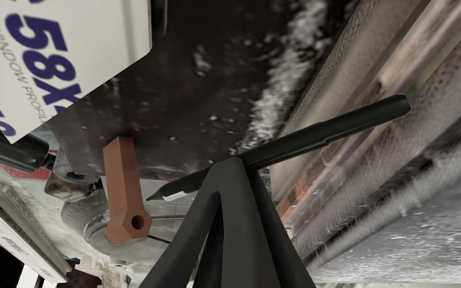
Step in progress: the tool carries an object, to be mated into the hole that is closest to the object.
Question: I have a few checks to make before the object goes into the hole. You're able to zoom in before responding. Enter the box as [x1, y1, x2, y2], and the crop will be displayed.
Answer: [100, 150, 200, 250]
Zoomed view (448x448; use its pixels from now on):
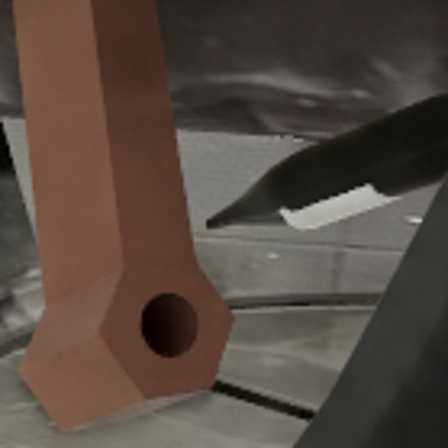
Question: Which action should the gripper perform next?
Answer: Tilt the object's tail end 4 degrees toward the top of the picture, pivoting on its leading end. Shift the object 9 mm toward the bottom of the picture and 3 mm toward the viewer. Then guide it straight in.
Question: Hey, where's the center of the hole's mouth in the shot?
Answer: (169, 325)
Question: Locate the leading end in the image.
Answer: (211, 224)
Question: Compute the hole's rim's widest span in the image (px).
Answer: 66 px
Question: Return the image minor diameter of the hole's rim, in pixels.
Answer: 57 px
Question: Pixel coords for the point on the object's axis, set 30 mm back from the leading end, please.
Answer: (371, 164)
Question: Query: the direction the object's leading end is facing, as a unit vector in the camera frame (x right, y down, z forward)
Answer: [-0.75, 0.33, 0.57]
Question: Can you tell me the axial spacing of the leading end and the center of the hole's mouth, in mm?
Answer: 12 mm
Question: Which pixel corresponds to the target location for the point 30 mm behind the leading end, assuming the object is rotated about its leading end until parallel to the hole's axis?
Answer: (363, 146)
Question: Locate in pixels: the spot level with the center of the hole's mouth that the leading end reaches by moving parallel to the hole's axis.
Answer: (160, 250)
